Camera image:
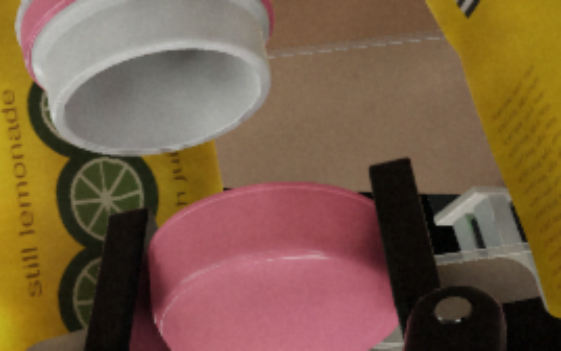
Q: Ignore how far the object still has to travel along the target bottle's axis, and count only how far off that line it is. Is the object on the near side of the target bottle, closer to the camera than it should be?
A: No

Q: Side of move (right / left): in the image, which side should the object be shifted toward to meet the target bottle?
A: Left

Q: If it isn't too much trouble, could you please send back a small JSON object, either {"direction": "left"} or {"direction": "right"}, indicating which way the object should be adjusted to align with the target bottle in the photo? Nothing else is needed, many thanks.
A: {"direction": "left"}

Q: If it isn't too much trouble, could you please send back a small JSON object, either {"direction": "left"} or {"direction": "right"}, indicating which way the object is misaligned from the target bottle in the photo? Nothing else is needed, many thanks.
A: {"direction": "right"}

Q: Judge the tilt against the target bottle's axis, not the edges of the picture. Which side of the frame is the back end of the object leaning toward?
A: Left

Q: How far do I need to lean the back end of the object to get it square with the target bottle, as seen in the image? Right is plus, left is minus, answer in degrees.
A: 6°

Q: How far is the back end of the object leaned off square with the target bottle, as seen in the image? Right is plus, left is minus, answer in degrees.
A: -6°

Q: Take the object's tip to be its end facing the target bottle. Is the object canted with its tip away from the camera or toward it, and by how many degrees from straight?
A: Tip away from the camera, 10°

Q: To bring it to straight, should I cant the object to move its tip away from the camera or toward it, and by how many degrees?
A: Tip toward the camera, 10°
